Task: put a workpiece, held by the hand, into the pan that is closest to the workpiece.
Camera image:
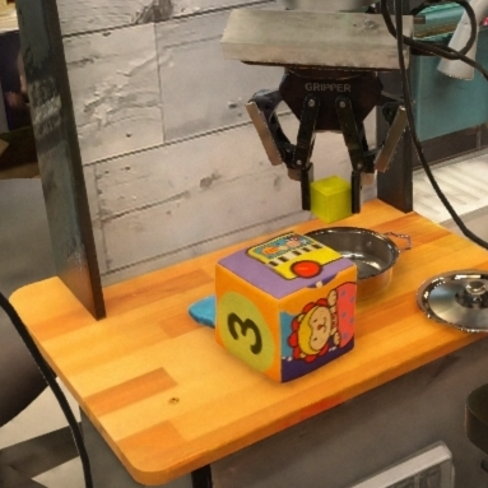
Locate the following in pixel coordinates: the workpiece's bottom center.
[332, 214]
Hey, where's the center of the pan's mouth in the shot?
[341, 252]
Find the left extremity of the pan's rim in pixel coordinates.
[287, 253]
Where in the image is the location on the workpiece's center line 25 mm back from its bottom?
[331, 188]
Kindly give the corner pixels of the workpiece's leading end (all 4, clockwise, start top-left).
[309, 212], [336, 203], [355, 215], [327, 225]
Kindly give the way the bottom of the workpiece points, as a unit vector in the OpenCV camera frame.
[0.03, 0.91, 0.42]
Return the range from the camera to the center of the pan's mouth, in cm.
82.4 cm
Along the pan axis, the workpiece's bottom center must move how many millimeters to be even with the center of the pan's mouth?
40 mm
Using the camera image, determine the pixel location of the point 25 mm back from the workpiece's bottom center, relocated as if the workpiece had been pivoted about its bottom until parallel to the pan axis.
[331, 188]
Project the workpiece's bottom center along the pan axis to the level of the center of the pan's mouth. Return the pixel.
[333, 254]
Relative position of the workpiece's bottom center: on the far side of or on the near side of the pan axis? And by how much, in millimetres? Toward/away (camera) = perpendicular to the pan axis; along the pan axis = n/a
Unclear from this view: probably between 7 mm to the near side and 3 mm to the far side. A closer look or another angle would help.
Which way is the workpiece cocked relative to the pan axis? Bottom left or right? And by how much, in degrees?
0 degrees
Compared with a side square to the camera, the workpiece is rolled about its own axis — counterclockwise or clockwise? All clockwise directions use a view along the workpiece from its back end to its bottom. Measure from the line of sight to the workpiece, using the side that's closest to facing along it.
Counterclockwise
